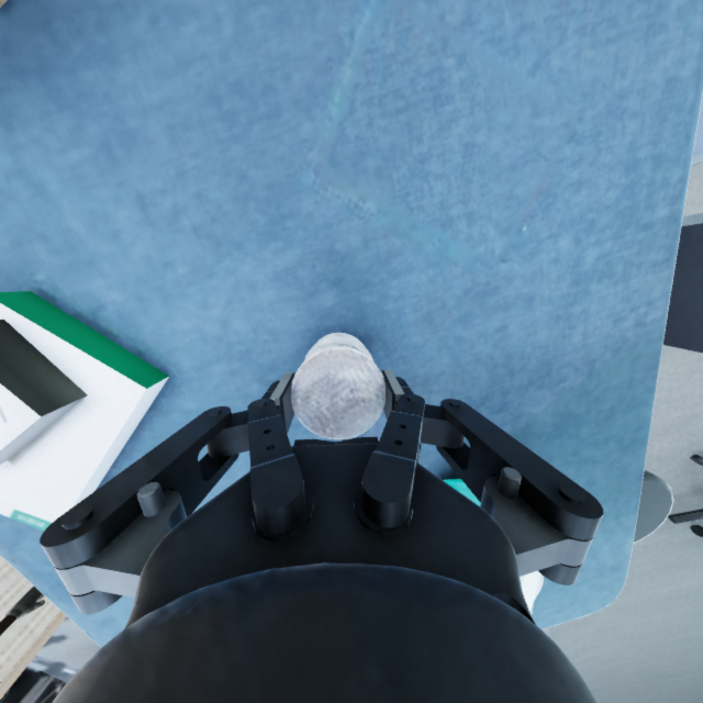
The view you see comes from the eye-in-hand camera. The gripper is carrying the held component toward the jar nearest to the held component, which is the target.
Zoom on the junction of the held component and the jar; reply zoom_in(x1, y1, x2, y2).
zoom_in(280, 310, 420, 450)
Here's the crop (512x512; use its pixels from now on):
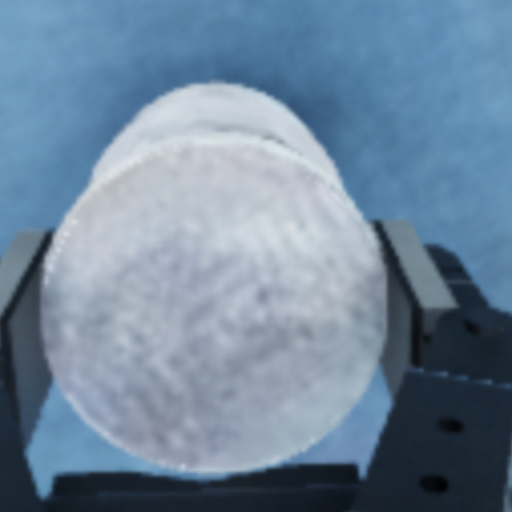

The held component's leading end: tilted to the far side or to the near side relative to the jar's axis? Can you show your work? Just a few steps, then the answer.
Leading end at [216, 290]
10 mm back along its center line: [215, 311]
If it were straight, that would be at [215, 319]
The difference has a component of 7.3 px to the near side
At about 5.51 px/mm, that's 7.3 / 5.51 = 1.3 mm
Its back end leans asin(1.3 / 10) = 7° that way, so its leading end points to the far side
Answer: far side
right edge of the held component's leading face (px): [378, 293]
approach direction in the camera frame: [-0.04, -0.30, 0.95]
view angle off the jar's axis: 23 degrees
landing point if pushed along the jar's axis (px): [216, 241]
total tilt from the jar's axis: 8 degrees
